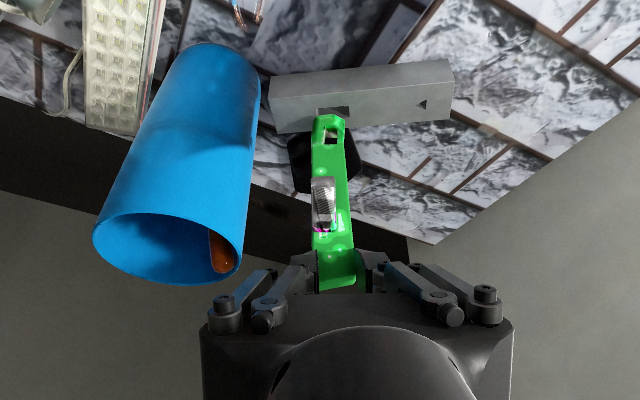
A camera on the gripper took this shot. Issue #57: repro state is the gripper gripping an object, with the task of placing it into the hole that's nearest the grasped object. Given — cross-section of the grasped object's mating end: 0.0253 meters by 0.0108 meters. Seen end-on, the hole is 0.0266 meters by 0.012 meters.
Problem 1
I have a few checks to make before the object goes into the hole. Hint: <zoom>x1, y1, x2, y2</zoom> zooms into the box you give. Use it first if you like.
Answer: <zoom>250, 60, 410, 220</zoom>
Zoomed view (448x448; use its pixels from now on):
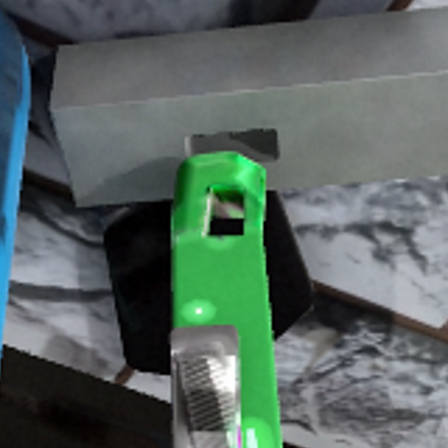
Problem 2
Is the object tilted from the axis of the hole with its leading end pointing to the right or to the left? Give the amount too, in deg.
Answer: 0°
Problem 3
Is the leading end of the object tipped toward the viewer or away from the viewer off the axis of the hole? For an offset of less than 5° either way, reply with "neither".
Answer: neither
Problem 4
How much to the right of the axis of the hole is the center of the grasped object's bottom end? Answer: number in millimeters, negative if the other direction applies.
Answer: -4
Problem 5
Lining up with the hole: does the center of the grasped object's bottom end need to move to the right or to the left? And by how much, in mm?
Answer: Right, 4 mm
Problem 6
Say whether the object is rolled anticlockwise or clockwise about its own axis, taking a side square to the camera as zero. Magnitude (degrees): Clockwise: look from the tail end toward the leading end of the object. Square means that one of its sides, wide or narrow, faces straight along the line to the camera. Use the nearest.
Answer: Clockwise, 1°
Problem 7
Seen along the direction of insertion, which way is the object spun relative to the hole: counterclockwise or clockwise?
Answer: It's spun clockwise.
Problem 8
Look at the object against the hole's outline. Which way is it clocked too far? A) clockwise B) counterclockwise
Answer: A
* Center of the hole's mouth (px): (232, 148)
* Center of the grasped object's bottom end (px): (218, 164)
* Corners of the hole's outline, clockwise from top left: (183, 136), (277, 127), (279, 160), (189, 168)
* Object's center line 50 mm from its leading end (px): (220, 284)
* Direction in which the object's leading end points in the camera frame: [0.01, -0.75, 0.67]
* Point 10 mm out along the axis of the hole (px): (232, 171)
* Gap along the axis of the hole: 7 mm
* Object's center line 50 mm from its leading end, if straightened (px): (218, 293)
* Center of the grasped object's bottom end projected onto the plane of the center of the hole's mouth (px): (218, 148)
